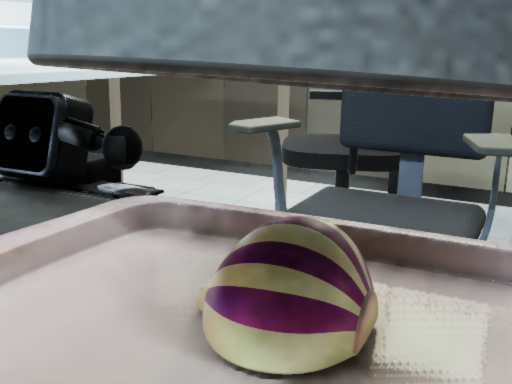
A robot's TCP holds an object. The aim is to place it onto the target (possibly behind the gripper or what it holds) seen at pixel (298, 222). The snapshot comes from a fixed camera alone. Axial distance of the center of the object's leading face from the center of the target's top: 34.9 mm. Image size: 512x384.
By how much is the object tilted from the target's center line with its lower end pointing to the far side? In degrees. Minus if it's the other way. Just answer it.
-4

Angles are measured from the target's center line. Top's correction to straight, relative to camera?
4° toward the camera.

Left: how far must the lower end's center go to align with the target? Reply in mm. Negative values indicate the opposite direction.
-2

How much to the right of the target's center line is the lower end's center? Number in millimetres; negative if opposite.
-2

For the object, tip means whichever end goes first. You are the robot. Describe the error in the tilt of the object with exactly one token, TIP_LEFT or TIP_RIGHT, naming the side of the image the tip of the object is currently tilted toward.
TIP_LEFT
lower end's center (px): (296, 87)
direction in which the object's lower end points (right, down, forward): [-0.07, 0.98, 0.17]
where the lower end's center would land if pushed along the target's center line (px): (291, 221)
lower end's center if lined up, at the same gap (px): (303, 87)
